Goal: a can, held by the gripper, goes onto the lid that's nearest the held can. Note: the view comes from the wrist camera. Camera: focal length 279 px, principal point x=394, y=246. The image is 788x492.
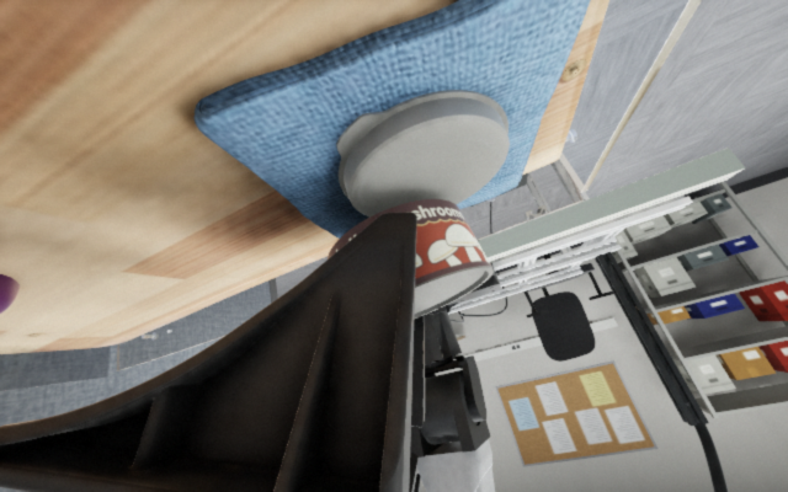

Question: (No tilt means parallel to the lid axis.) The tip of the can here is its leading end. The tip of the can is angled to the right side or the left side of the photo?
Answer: It is angled to the left side.

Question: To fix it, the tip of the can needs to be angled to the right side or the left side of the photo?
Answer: It needs to be angled to the right side.

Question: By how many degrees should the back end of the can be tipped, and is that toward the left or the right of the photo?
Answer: 7°, toward the left.

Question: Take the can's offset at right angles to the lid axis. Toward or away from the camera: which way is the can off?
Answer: Away from the camera

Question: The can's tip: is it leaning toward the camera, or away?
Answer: away

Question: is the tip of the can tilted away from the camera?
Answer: yes

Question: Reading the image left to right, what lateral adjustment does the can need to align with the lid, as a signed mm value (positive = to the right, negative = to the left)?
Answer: +20.9 mm

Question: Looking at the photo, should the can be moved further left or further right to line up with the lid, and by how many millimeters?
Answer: Further right, 20.9 mm
